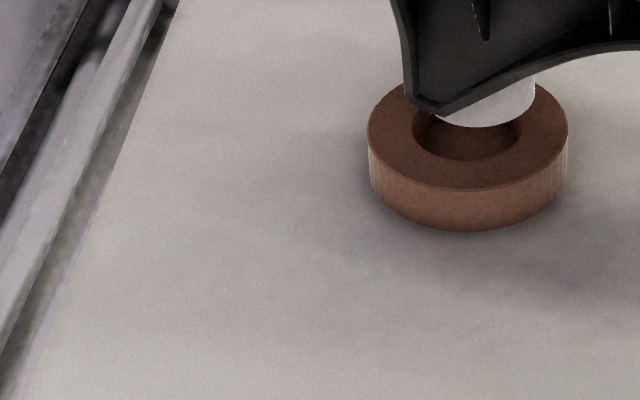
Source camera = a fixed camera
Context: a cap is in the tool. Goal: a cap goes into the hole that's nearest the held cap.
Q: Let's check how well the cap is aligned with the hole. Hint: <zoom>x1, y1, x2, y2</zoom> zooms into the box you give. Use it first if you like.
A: <zoom>370, 0, 590, 220</zoom>
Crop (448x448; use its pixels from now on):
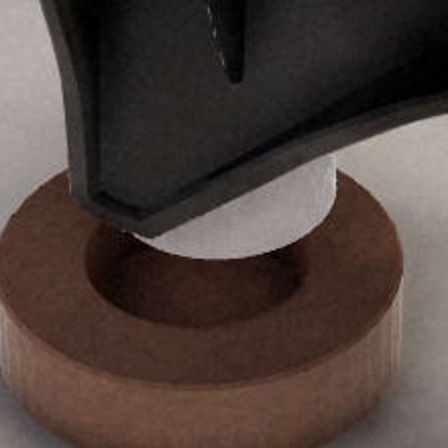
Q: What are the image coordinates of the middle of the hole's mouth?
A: (197, 255)
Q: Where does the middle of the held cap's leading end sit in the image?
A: (224, 193)
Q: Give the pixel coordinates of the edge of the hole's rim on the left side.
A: (83, 258)
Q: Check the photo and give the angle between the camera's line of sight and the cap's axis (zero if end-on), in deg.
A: 54
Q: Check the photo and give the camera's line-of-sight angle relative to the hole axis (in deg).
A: 52
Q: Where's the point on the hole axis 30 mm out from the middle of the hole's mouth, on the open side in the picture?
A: (193, 76)
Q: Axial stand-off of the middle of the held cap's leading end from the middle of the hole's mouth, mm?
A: 8.8 mm
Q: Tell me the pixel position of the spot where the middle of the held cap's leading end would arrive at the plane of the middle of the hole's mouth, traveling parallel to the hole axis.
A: (225, 244)
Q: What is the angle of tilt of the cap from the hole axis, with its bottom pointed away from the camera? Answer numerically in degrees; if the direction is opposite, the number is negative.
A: -1
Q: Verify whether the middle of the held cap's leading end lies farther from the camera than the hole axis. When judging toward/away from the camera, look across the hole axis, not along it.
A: Yes
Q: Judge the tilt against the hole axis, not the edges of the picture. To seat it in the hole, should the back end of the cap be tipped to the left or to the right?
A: right
